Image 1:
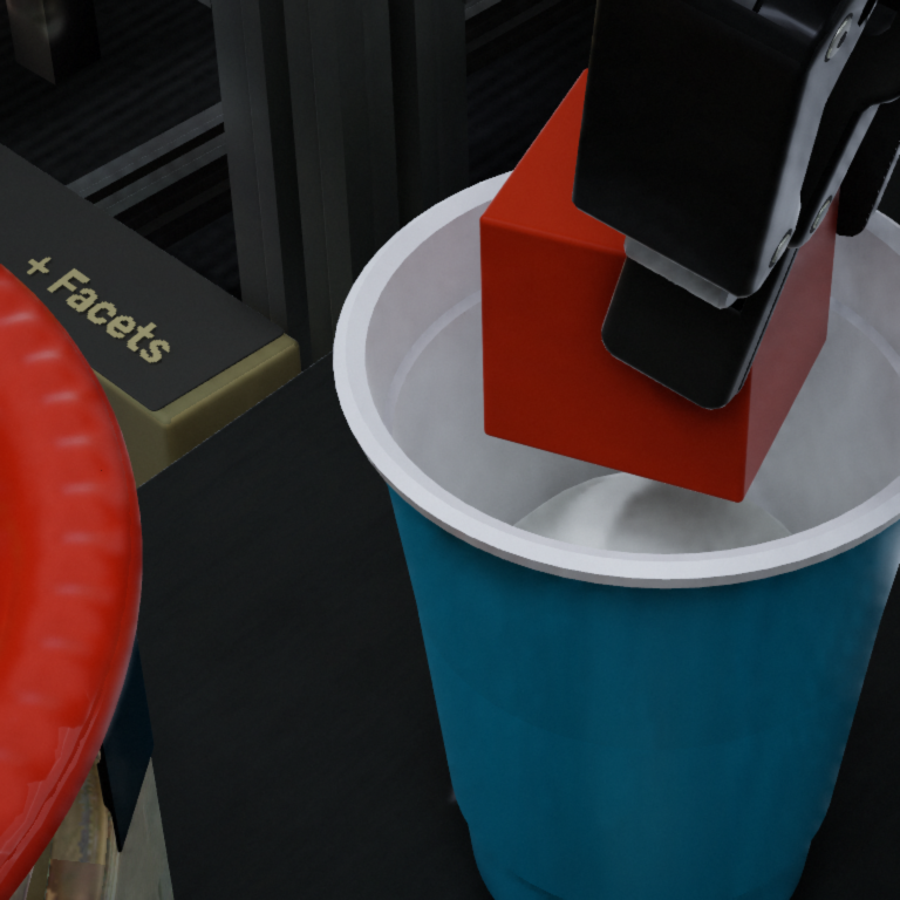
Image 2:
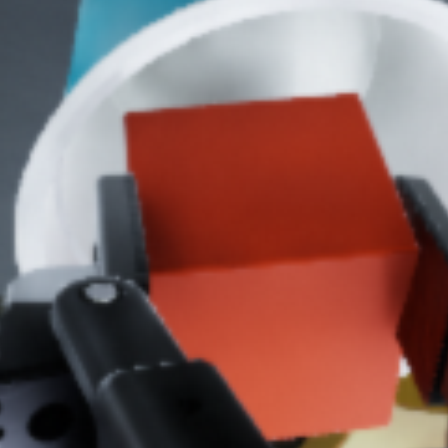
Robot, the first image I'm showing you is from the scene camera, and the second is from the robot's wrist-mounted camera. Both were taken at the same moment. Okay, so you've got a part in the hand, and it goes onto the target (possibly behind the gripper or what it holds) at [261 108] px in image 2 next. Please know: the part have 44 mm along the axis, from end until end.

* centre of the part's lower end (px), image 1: (658, 387)

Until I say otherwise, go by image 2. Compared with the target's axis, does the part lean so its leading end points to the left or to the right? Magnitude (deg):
right, 1°
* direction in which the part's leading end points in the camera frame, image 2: [0.01, -0.61, 0.79]
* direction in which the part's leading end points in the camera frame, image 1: [0.02, 0.74, 0.67]

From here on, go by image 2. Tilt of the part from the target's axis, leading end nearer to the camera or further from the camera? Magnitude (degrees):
0°

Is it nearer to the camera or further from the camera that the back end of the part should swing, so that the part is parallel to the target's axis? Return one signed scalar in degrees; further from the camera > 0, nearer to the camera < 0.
0
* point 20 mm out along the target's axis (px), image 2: (278, 164)

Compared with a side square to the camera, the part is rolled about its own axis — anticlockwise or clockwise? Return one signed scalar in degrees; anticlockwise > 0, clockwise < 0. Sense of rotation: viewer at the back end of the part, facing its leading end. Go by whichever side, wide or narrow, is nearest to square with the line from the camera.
-9
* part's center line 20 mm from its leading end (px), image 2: (257, 262)
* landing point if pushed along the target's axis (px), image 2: (225, 123)
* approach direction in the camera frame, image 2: [-0.01, -0.60, 0.80]
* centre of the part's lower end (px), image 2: (243, 193)
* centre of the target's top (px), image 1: (654, 527)

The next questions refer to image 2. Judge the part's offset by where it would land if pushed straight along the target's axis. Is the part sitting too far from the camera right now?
Yes

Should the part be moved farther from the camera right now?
No
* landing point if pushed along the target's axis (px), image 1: (654, 493)
